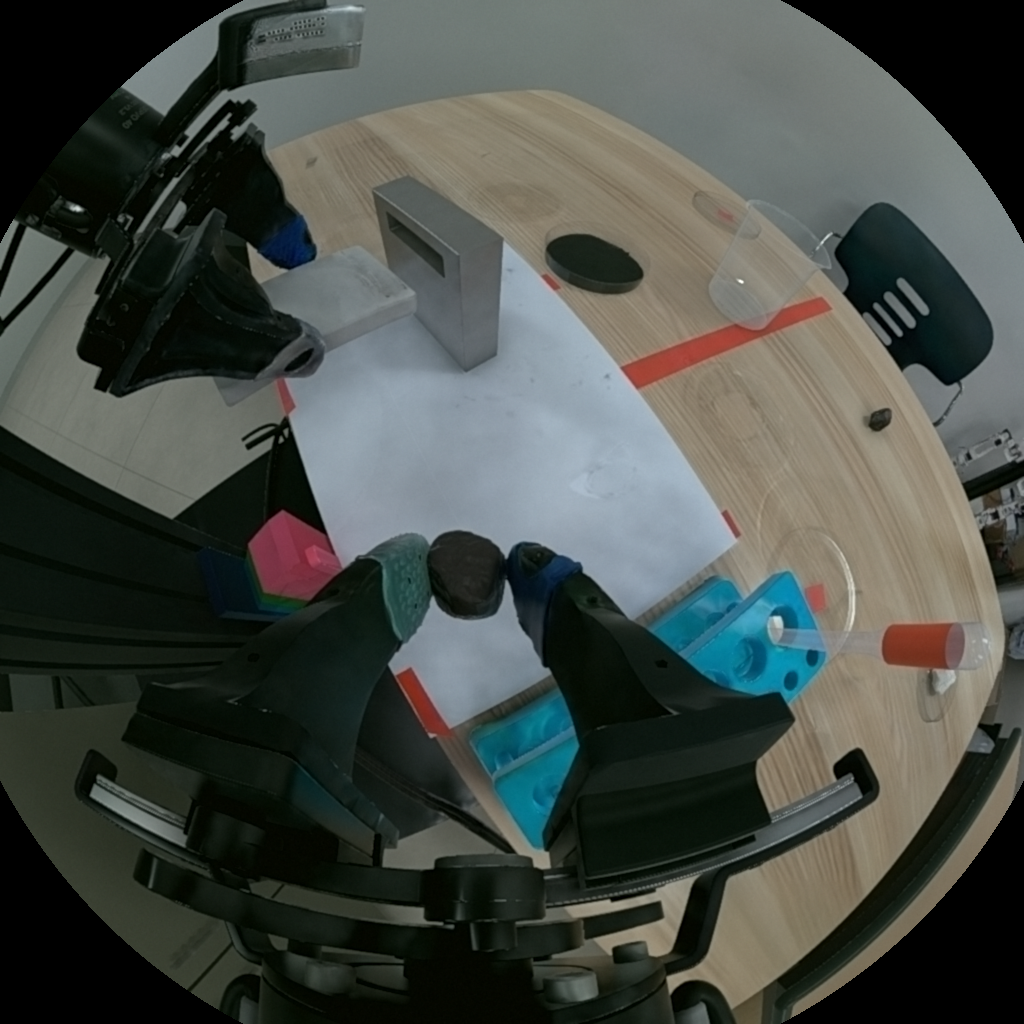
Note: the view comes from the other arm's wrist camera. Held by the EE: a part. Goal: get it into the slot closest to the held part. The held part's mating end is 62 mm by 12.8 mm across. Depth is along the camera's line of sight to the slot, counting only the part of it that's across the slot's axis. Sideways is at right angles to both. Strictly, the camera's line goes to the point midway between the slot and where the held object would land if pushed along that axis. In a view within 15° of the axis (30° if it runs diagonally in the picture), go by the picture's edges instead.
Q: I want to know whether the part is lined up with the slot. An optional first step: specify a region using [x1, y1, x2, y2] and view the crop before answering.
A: [220, 120, 510, 410]
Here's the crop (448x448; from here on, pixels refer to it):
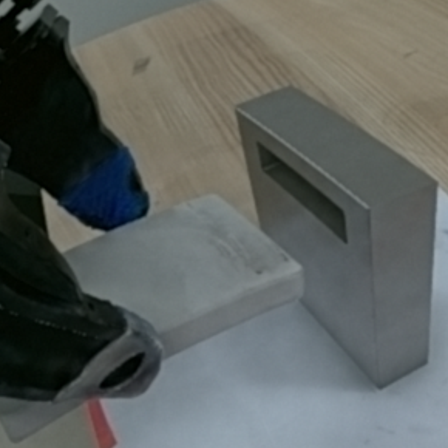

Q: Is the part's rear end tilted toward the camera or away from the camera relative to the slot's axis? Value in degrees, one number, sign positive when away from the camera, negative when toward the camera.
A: -11

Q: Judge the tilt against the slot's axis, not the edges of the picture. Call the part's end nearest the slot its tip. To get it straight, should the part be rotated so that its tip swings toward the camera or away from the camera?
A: Toward the camera

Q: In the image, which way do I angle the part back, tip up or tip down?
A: Tip up

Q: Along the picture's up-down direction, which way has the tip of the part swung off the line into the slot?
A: Downward
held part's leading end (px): (258, 239)
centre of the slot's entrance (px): (298, 187)
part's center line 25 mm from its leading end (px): (193, 264)
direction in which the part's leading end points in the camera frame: [0.71, -0.55, 0.43]
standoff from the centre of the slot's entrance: 21.1 mm
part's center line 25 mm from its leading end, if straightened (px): (194, 273)
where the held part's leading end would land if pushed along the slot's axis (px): (311, 214)
